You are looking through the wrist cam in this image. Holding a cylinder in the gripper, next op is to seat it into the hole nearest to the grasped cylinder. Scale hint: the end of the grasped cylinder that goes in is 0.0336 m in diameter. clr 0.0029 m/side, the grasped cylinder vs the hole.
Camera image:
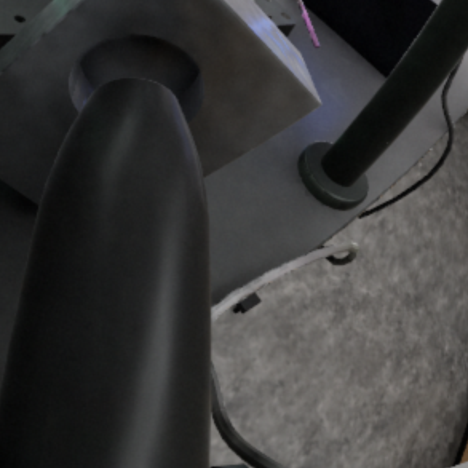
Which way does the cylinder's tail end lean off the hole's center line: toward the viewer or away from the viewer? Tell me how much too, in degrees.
9.8° away
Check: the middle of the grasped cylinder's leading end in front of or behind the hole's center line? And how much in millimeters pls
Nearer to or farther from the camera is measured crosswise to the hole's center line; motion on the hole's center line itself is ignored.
0.4 mm behind
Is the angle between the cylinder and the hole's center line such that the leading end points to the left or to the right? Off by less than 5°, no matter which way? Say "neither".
neither
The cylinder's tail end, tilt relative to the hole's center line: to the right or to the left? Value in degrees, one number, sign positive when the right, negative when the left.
1.0
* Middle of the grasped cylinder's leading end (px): (134, 104)
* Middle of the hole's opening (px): (136, 92)
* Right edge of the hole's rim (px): (203, 99)
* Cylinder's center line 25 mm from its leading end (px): (126, 181)
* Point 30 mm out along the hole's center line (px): (126, 169)
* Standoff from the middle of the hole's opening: 5.1 mm
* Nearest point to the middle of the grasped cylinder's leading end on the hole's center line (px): (134, 103)
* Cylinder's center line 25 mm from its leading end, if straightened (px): (126, 170)
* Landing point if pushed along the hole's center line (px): (135, 93)
